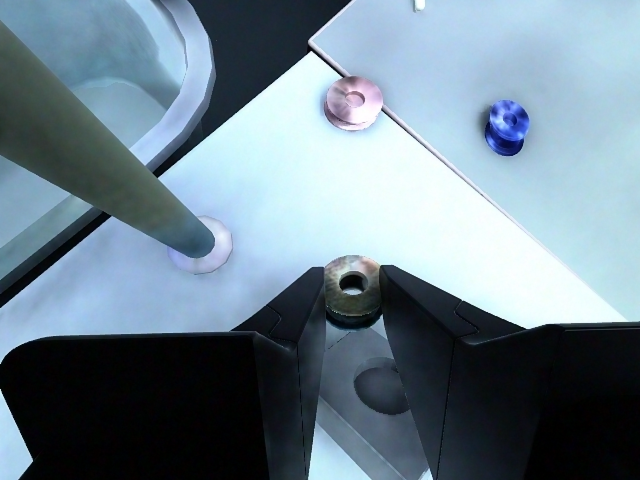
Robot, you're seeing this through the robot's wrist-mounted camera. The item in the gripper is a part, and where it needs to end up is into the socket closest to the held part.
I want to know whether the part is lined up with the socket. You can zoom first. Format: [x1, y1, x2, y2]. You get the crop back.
[230, 230, 480, 480]
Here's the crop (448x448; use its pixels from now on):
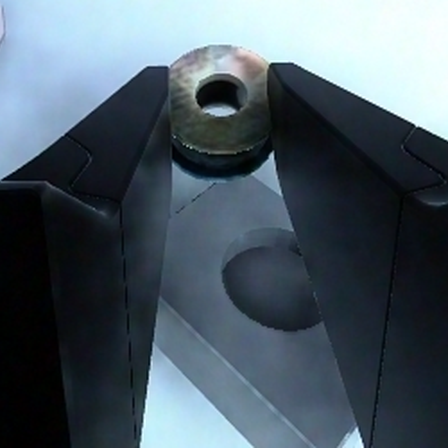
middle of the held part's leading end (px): (217, 128)
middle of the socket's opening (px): (279, 275)
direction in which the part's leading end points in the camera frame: [0.09, 0.64, 0.77]
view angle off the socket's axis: 36°
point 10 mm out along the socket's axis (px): (286, 244)
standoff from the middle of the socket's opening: 33 mm
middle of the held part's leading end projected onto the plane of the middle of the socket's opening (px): (204, 239)

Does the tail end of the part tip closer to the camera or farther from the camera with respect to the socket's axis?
closer

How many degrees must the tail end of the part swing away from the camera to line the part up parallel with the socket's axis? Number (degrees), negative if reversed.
+18

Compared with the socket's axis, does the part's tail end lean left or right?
left

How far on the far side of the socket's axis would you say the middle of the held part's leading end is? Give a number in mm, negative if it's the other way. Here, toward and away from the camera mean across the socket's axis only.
+4

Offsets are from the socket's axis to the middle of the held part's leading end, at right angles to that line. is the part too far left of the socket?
yes

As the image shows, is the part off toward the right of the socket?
No
